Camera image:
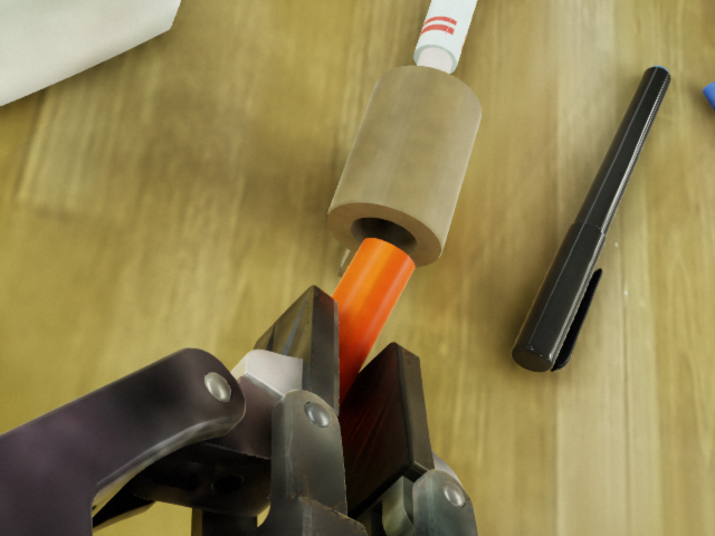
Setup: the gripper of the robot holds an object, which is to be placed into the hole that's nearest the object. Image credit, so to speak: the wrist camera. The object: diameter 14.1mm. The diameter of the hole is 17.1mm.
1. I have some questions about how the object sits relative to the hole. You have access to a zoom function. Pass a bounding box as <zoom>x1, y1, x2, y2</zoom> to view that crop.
<zoom>270, 170, 500, 400</zoom>
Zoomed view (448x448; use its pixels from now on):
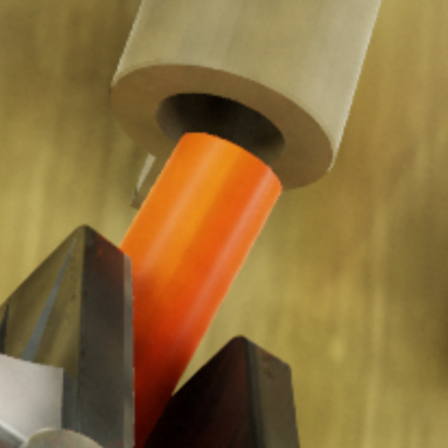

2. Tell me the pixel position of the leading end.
(231, 163)

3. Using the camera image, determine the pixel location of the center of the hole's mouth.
(220, 131)

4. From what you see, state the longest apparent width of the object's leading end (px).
113 px

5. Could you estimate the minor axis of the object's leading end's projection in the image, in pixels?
38 px

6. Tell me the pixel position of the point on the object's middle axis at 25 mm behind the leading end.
(135, 338)

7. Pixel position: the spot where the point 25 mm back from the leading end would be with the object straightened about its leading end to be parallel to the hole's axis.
(172, 345)

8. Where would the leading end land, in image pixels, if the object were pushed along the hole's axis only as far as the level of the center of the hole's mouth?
(242, 129)

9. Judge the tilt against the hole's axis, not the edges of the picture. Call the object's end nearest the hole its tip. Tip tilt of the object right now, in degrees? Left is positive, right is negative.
-10°

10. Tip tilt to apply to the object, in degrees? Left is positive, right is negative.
+10°

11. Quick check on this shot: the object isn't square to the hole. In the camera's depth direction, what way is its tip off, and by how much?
Toward the camera, 7°

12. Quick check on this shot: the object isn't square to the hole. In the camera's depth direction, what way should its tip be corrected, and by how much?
Away from the camera, 7°

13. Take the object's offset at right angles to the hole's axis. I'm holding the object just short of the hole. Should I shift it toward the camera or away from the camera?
I should shift it away from the camera.

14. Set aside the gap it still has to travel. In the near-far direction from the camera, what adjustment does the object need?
Move it farther from the camera.
